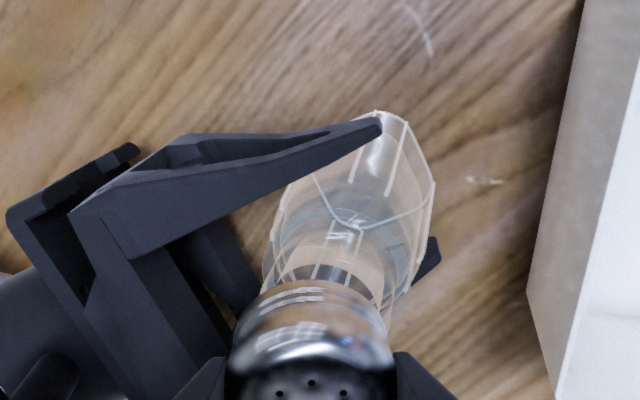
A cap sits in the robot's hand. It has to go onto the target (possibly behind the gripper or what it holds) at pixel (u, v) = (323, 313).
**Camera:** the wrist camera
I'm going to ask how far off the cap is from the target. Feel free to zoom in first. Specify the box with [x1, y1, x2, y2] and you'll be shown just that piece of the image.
[210, 160, 450, 400]
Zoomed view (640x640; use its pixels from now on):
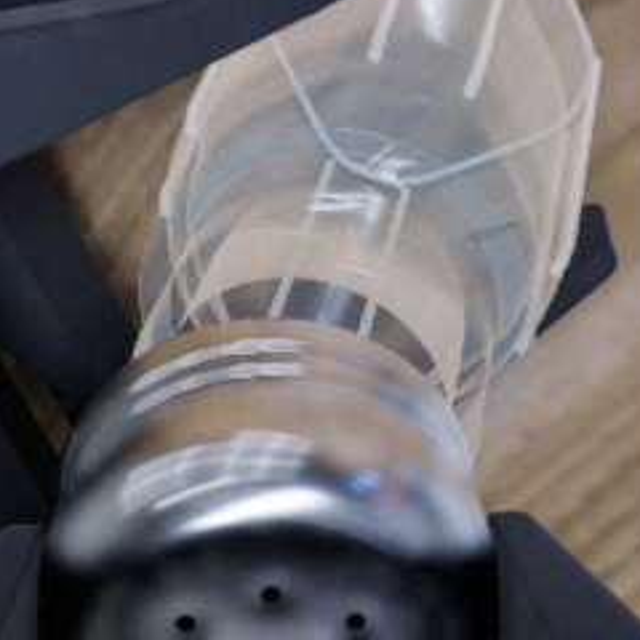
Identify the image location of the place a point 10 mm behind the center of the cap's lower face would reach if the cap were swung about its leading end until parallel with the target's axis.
(240, 575)
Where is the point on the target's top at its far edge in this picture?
(256, 543)
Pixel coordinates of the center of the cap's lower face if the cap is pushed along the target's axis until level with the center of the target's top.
(284, 445)
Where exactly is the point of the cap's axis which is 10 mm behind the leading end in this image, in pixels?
(269, 578)
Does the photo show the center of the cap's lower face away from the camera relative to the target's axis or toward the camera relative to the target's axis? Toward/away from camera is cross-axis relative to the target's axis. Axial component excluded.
Away
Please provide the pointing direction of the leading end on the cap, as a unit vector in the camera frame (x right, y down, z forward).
[-0.03, -0.40, 0.92]
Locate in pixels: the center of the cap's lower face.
(267, 493)
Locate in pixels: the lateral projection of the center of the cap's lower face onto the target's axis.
(285, 455)
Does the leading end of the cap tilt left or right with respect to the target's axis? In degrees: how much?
12.4 deg left
